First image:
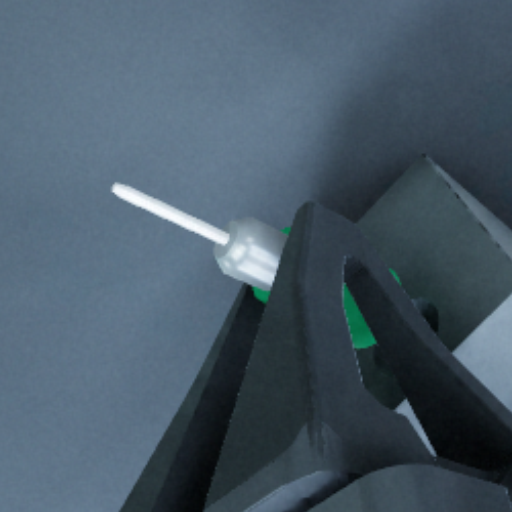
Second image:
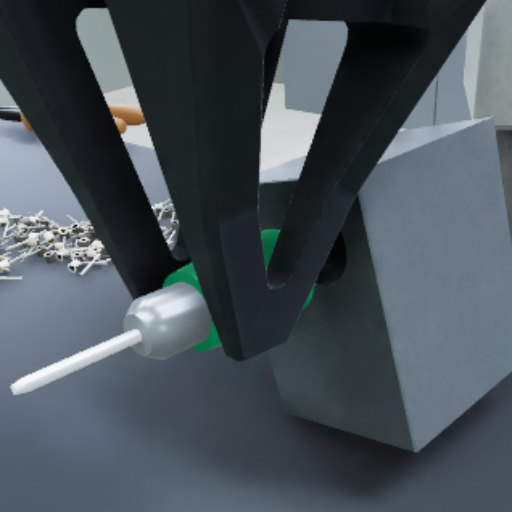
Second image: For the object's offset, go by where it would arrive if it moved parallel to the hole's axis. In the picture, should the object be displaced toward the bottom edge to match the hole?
No
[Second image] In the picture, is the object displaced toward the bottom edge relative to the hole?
Yes
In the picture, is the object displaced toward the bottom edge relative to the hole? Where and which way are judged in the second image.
Yes
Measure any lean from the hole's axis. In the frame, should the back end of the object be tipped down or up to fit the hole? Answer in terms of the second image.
down
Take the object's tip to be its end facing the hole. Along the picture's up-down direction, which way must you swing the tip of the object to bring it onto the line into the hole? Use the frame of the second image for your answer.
Upward
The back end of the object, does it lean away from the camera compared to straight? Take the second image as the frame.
No
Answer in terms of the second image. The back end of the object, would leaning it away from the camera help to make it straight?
Yes
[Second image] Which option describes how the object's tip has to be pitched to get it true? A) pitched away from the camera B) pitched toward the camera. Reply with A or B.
B
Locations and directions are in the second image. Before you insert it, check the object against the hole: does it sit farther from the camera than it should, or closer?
Farther
